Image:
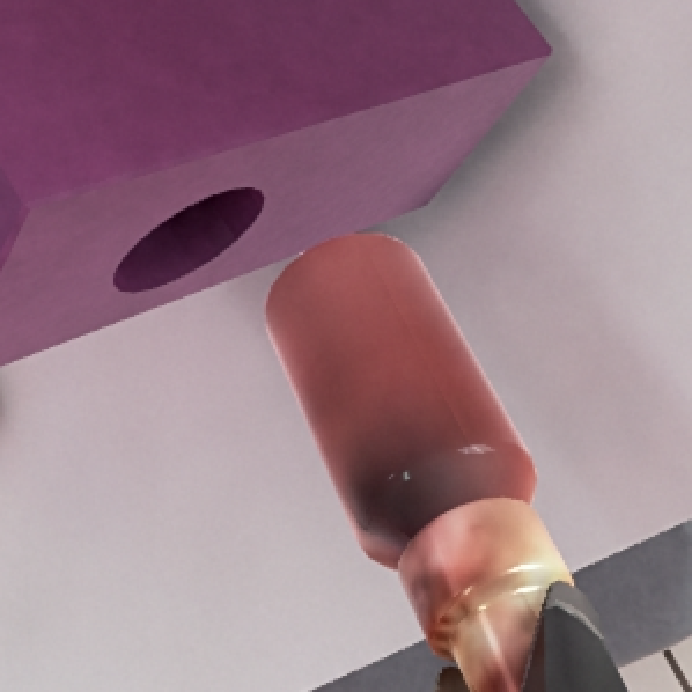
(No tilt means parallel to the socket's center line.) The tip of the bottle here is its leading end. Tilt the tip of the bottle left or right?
Left
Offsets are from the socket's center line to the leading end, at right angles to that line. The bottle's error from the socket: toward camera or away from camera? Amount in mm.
Toward camera, 1.9 mm.
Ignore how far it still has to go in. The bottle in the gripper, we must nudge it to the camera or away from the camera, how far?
Away from the camera, 1.9 mm.
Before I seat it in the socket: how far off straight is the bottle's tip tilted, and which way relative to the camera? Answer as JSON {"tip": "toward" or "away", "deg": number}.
{"tip": "away", "deg": 25.4}
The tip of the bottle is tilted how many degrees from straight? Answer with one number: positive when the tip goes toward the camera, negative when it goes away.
-25.4°
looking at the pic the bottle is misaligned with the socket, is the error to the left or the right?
to the right
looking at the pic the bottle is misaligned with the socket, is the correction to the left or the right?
to the left
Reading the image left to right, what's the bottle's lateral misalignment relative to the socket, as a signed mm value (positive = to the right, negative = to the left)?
+11.3 mm
